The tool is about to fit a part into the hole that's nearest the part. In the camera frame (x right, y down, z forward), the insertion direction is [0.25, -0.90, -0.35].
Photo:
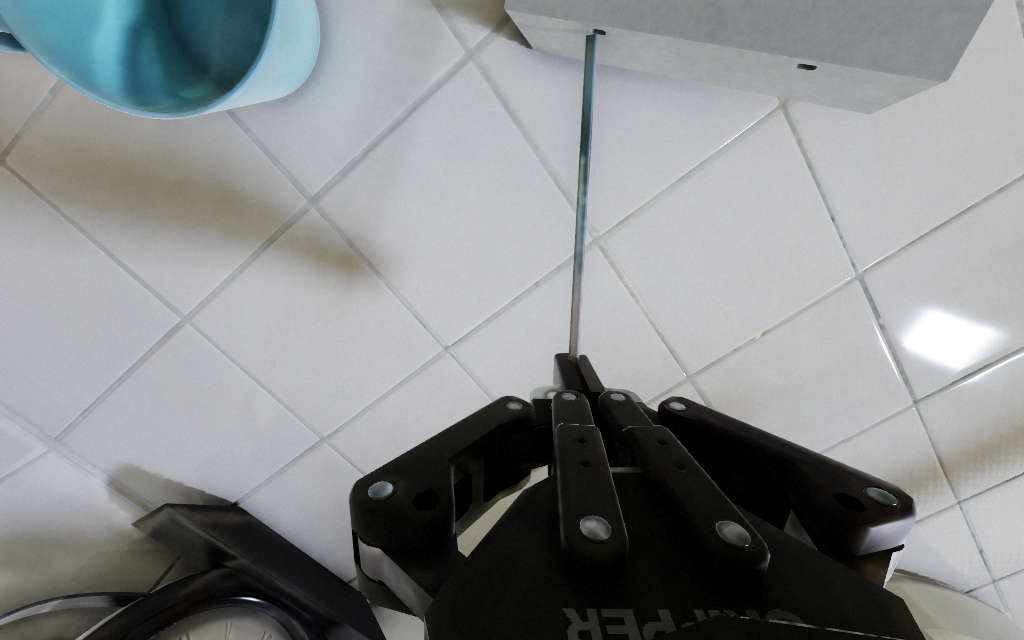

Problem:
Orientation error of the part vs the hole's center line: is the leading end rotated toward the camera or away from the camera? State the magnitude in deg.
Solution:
Away, 13.1 deg

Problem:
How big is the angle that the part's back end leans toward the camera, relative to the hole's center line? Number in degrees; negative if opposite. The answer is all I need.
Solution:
13.1

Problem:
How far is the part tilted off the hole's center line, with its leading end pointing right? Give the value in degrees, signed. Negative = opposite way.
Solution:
-13.3

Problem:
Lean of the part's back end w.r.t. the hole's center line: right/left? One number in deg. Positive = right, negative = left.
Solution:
13.3

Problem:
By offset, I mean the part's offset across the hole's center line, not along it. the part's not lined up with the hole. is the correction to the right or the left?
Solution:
to the right

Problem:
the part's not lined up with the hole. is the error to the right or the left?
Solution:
to the left
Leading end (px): [591, 36]
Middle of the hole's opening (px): [597, 31]
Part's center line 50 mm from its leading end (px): [584, 173]
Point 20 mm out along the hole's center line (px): [581, 91]
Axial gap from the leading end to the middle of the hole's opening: 1.3 mm
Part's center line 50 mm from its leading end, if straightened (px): [554, 173]
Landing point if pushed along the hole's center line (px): [592, 32]
